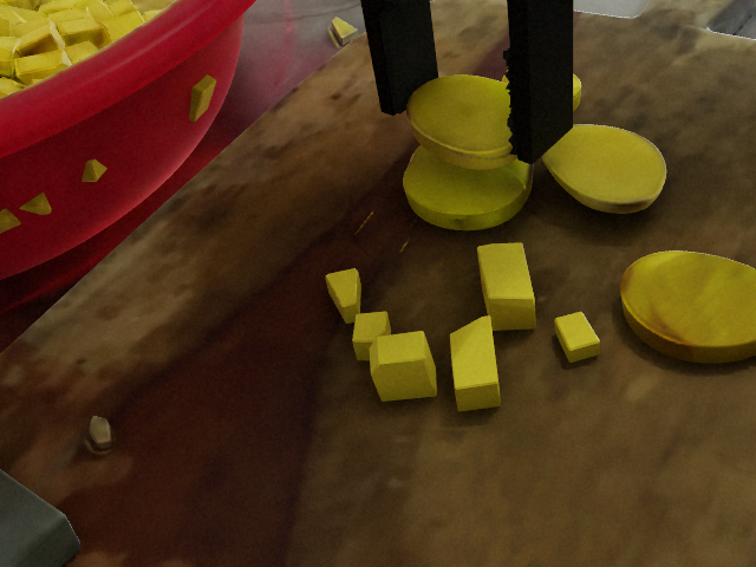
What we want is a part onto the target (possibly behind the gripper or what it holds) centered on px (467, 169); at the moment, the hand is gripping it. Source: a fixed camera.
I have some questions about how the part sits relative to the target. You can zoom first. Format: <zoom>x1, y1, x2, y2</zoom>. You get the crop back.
<zoom>360, 50, 610, 300</zoom>
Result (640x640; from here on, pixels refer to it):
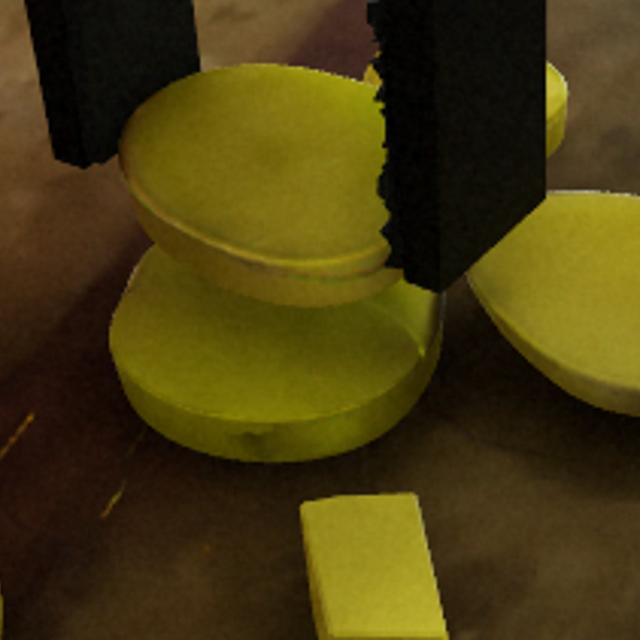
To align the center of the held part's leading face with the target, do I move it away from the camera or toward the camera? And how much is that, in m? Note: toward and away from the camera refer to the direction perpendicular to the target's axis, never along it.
Toward, 0.0039 m
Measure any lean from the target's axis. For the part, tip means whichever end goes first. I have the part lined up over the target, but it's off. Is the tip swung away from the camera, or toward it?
Away from the camera.
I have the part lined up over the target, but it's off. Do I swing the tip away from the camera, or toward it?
Toward the camera.
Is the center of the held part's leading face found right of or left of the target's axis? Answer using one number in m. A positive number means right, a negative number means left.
0.0035
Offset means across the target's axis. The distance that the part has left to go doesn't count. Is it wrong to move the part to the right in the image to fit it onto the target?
Yes
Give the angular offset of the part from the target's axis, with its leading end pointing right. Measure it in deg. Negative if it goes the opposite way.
2
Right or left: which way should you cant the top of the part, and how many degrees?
Right, 2 degrees
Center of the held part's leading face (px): (285, 207)
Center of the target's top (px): (274, 306)
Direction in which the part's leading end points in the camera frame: [0.19, 0.68, 0.71]
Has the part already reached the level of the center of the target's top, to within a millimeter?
No
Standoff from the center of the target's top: 0.0162 m
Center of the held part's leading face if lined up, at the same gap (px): (264, 224)
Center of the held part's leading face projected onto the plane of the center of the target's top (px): (294, 289)
